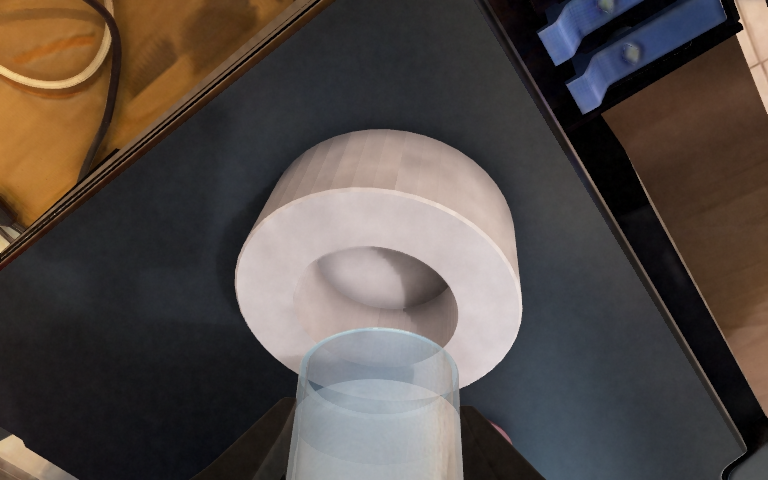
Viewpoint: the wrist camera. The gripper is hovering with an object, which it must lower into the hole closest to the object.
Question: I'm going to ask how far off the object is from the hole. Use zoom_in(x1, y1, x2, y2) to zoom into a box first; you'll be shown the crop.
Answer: zoom_in(160, 120, 520, 480)
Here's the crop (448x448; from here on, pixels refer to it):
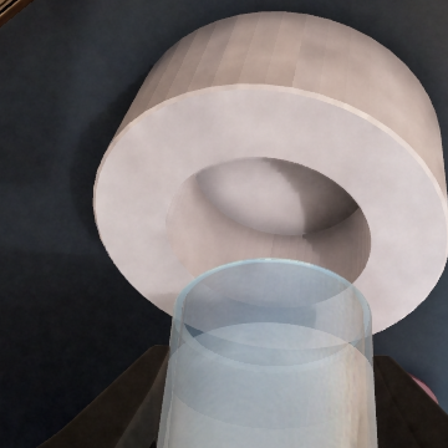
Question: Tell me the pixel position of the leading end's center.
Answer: (272, 318)
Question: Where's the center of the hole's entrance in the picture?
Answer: (266, 239)
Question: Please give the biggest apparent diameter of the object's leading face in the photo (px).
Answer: 199 px
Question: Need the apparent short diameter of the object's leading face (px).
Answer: 113 px
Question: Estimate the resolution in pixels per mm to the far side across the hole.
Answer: 3.8
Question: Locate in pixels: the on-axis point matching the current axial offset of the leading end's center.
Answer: (257, 288)
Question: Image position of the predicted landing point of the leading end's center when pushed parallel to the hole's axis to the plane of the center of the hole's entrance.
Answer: (280, 268)
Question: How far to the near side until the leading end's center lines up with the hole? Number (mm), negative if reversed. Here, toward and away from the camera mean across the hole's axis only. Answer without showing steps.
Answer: 7
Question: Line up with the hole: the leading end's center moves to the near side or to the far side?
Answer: near side
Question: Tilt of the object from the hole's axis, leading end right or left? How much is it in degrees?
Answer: left, 6.4 degrees
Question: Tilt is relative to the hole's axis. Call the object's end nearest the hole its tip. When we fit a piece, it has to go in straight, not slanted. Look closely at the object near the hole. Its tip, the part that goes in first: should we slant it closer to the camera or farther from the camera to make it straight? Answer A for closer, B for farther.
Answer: B
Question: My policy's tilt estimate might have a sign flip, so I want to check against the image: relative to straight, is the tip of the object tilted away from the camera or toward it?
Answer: The tip is tilted toward the camera.
